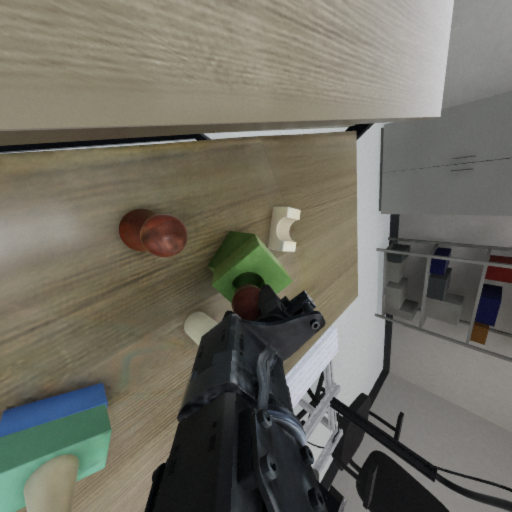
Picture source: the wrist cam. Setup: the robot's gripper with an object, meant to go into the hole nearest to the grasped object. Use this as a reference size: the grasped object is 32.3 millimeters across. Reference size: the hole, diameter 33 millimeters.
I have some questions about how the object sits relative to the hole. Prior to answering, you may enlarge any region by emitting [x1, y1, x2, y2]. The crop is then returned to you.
[180, 230, 280, 330]
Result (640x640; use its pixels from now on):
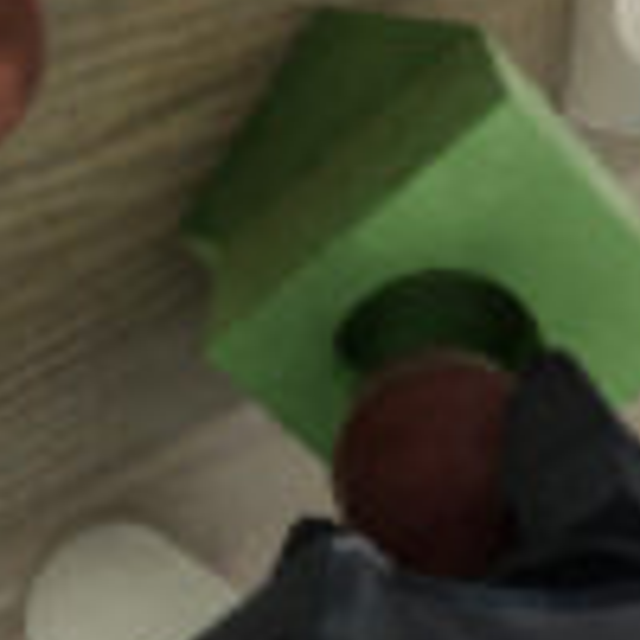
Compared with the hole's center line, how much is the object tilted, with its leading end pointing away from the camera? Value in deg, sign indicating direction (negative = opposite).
-14
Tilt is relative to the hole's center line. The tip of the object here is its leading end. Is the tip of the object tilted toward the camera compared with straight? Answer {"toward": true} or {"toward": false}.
{"toward": true}
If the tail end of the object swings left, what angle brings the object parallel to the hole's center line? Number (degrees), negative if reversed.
7
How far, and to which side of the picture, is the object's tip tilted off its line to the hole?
7° to the left
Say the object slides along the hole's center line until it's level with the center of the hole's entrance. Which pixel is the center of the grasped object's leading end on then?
(423, 387)
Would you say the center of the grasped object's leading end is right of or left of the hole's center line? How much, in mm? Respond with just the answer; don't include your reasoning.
left, 2.7 mm
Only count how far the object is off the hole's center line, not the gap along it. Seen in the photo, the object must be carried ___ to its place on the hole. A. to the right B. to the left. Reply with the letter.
A
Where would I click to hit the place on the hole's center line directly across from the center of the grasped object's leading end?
(441, 391)
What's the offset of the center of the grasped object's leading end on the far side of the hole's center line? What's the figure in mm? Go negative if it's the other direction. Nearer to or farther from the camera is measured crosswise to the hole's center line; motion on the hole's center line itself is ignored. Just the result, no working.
3.0
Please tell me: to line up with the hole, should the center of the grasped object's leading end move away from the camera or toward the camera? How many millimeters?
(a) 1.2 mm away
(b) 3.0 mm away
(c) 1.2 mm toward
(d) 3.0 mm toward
d
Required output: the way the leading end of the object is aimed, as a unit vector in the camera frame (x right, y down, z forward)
[-0.25, -0.53, 0.81]
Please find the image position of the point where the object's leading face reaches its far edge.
(434, 474)
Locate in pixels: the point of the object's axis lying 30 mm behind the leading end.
(476, 567)
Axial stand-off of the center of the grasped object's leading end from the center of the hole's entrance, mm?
7.3 mm
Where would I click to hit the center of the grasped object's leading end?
(426, 412)
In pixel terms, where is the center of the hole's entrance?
(438, 367)
